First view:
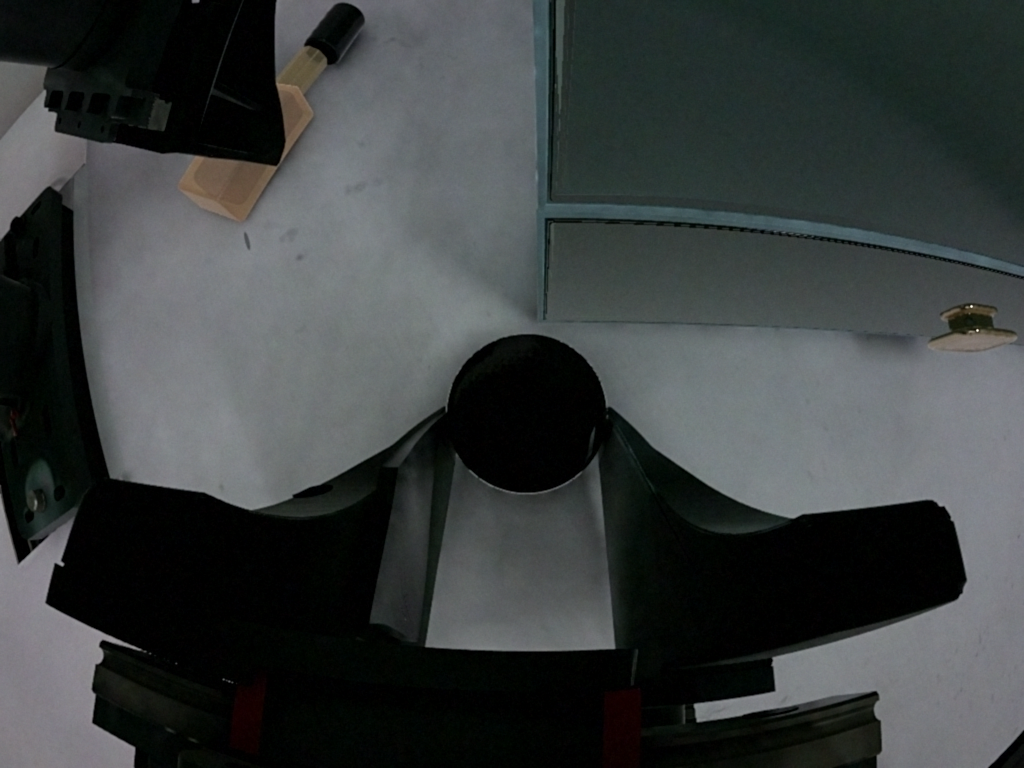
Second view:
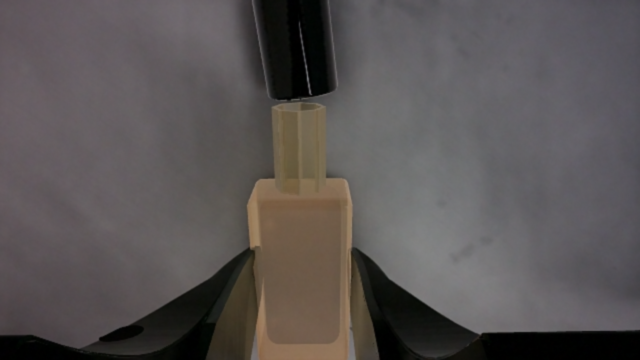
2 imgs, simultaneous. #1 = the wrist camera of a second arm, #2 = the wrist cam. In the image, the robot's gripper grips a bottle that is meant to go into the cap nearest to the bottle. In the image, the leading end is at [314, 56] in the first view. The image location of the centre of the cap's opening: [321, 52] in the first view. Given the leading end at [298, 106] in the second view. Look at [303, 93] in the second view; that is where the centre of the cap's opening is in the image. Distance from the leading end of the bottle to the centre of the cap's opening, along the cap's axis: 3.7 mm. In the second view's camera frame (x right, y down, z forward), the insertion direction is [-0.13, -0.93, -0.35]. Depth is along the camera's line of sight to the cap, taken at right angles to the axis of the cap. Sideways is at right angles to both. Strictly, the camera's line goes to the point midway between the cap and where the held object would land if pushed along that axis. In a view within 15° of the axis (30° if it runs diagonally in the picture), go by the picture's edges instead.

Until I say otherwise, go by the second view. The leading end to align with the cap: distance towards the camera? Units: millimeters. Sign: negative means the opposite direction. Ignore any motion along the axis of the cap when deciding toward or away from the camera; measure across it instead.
-0.3

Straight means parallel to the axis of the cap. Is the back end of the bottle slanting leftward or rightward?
It slants leftward.

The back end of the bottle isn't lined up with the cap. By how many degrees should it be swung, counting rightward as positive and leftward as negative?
+7°

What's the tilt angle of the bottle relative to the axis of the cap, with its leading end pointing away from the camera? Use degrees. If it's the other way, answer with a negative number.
0
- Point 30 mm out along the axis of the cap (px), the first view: [292, 94]
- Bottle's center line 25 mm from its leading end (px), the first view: [285, 91]
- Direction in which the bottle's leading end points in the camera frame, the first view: [0.41, -0.90, 0.13]
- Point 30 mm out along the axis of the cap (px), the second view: [316, 184]
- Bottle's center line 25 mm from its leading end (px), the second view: [300, 182]
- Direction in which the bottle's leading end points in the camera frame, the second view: [-0.01, -0.94, -0.35]
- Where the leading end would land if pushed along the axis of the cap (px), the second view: [297, 94]
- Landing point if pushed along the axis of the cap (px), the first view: [317, 51]

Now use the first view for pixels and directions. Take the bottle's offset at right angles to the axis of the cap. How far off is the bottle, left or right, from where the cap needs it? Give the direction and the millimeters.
1.7 mm left

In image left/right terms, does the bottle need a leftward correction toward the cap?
No
